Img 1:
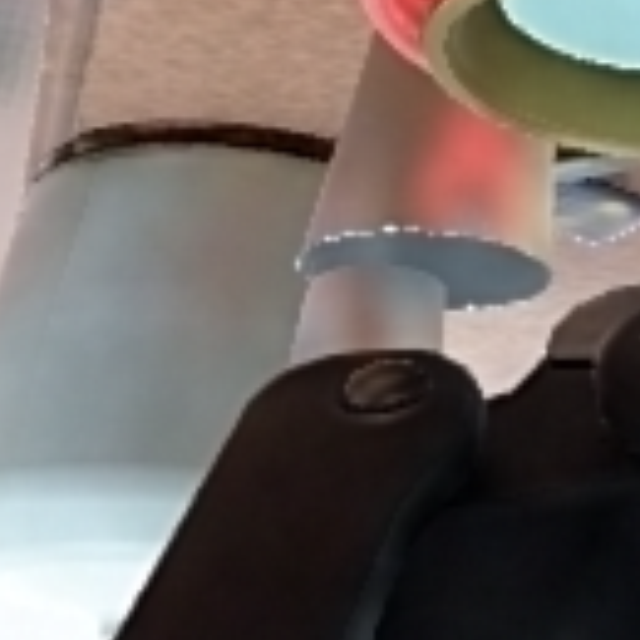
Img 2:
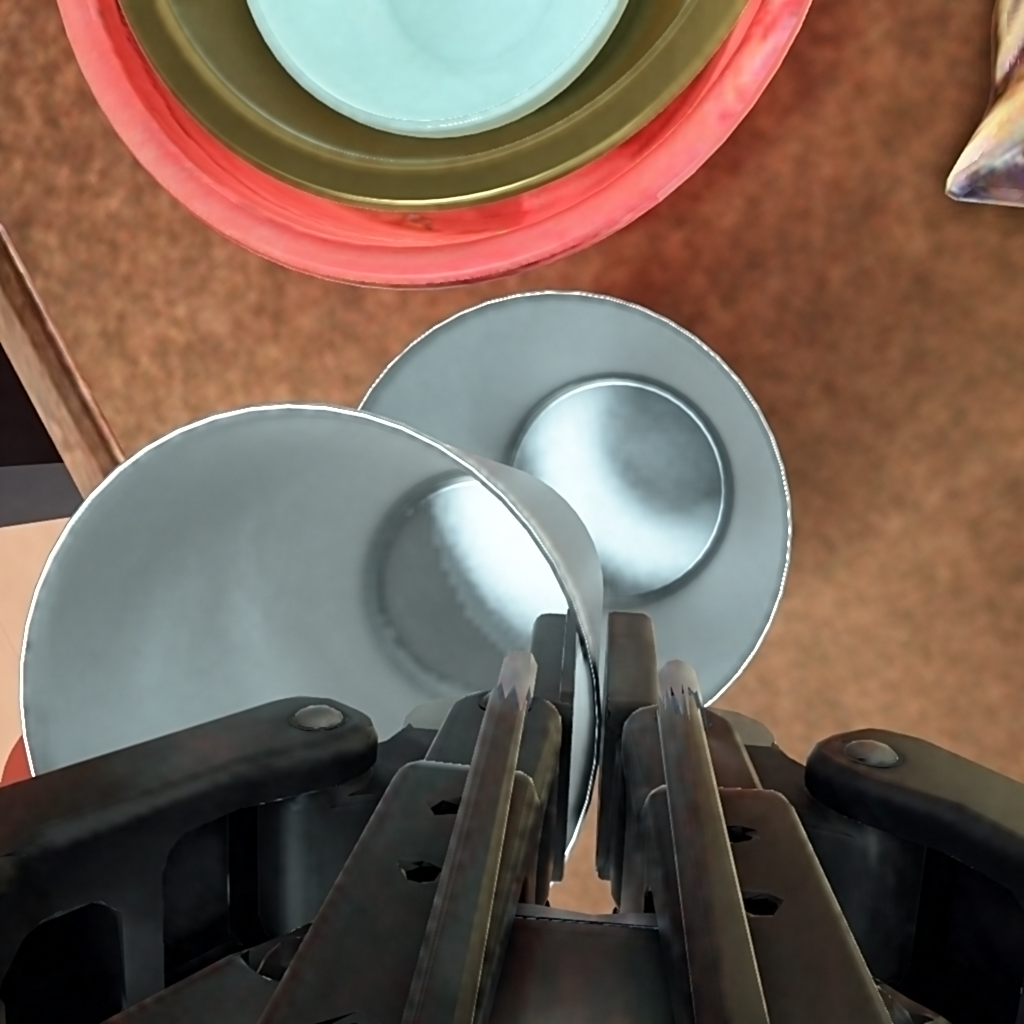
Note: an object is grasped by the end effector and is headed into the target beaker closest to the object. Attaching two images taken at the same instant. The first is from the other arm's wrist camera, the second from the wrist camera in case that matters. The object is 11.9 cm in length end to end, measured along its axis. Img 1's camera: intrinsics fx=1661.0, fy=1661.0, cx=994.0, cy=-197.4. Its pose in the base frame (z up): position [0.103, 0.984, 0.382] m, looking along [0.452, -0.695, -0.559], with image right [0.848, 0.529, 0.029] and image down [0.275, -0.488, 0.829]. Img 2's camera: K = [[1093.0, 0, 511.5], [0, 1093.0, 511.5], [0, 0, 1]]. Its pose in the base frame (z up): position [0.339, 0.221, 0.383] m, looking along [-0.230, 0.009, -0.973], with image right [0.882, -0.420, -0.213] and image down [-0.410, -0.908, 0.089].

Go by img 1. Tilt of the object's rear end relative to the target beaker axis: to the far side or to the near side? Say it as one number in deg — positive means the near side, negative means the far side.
0

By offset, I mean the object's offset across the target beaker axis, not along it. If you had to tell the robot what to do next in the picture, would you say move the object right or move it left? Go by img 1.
I'd say move it right.

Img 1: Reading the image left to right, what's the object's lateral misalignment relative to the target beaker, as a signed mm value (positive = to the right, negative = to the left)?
-20.3 mm

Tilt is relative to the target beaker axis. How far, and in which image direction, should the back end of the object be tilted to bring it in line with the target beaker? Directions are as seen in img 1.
2° to the left

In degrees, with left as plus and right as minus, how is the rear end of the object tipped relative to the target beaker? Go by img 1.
-2°
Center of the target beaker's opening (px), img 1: (427, 272)
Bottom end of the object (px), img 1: (378, 282)
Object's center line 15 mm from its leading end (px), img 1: (374, 315)
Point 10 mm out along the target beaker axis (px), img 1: (424, 294)
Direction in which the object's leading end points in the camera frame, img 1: [-0.07, -0.84, 0.54]
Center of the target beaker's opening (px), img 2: (549, 528)
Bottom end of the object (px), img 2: (481, 585)
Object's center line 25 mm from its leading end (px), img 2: (457, 601)
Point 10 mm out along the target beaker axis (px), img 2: (541, 532)
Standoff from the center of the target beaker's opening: 5.6 mm
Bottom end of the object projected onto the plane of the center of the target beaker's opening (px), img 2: (487, 581)
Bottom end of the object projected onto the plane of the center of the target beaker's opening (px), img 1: (380, 269)
